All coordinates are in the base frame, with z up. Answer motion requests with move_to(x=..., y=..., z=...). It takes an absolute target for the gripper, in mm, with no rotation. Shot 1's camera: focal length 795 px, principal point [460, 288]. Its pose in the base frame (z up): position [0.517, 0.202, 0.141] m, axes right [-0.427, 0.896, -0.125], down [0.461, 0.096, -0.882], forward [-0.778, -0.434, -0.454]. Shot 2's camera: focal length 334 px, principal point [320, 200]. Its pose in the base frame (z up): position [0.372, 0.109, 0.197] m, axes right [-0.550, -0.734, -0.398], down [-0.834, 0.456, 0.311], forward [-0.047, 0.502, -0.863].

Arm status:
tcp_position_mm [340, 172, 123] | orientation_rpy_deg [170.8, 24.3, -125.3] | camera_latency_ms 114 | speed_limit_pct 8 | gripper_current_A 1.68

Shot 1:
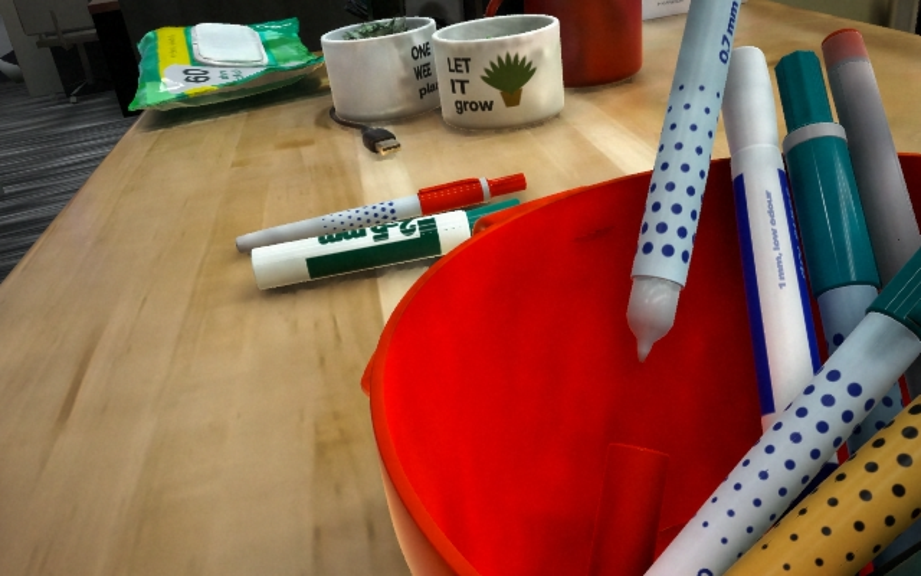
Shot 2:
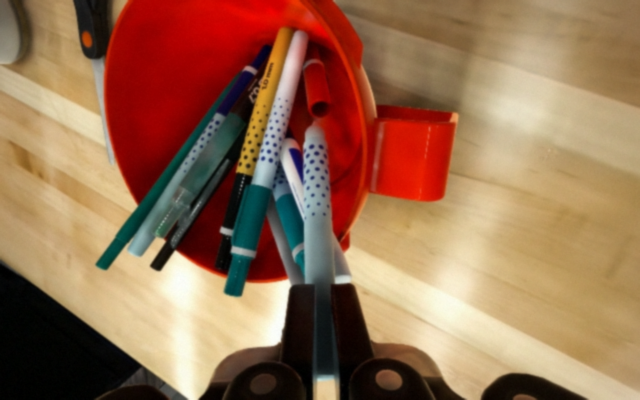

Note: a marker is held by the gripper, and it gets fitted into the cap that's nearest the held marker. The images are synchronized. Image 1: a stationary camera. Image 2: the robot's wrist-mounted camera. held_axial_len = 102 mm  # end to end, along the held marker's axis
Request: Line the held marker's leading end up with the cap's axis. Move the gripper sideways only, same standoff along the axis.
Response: move_to(x=335, y=173, z=118)

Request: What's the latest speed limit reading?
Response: 8%
